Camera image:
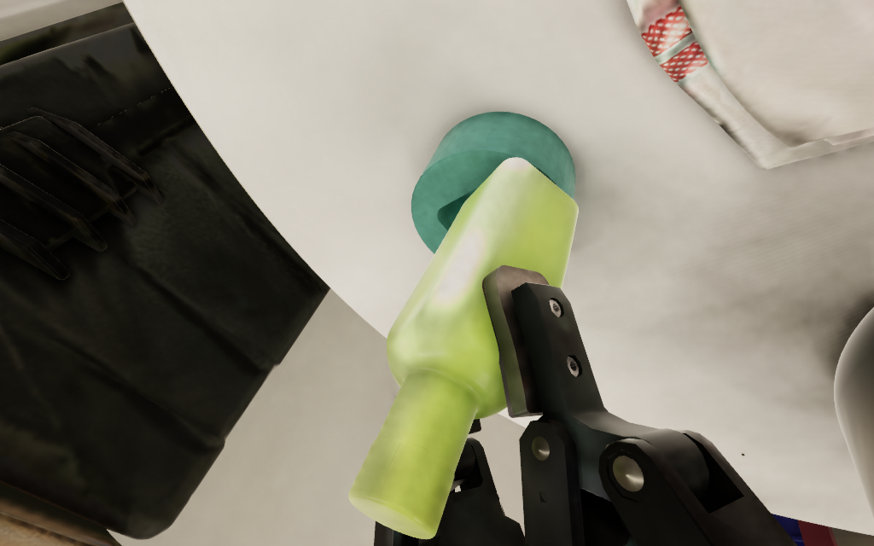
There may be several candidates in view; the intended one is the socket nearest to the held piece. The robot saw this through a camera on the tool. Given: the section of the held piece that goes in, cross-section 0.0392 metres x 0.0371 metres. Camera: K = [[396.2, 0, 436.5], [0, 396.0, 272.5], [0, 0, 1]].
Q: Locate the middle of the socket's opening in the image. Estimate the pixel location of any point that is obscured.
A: (486, 224)
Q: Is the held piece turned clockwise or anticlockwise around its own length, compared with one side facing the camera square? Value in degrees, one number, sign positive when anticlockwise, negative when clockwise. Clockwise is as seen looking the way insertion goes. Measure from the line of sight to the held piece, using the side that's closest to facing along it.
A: -24
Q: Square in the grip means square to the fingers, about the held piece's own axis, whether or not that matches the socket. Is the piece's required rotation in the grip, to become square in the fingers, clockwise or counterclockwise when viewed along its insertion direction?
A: Clockwise
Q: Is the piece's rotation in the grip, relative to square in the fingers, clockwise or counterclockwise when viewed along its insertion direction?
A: Counterclockwise
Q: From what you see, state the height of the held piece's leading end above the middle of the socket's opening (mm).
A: 12.1
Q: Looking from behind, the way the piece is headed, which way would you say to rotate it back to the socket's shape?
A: Clockwise.
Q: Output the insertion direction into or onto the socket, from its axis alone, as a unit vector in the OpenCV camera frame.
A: [0.29, -0.70, 0.65]
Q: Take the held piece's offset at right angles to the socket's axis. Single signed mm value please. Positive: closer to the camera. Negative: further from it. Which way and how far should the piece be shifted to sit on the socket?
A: -22.6
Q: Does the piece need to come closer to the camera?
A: No.
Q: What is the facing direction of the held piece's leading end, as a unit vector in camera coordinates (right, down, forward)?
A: [0.35, -0.66, 0.66]
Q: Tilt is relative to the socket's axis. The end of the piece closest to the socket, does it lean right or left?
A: It leans right.
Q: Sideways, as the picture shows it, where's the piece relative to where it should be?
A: Too far right
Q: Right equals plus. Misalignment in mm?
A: 11.3 mm
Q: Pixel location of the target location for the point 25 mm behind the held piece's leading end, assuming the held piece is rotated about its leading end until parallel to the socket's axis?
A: (507, 249)
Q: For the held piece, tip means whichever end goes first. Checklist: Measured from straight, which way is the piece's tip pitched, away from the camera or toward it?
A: The tip is pitched 2° away from the camera.
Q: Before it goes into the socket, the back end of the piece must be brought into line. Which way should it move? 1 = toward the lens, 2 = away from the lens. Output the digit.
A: 2
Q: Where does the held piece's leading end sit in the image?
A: (517, 209)
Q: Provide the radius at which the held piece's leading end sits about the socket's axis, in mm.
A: 25.2
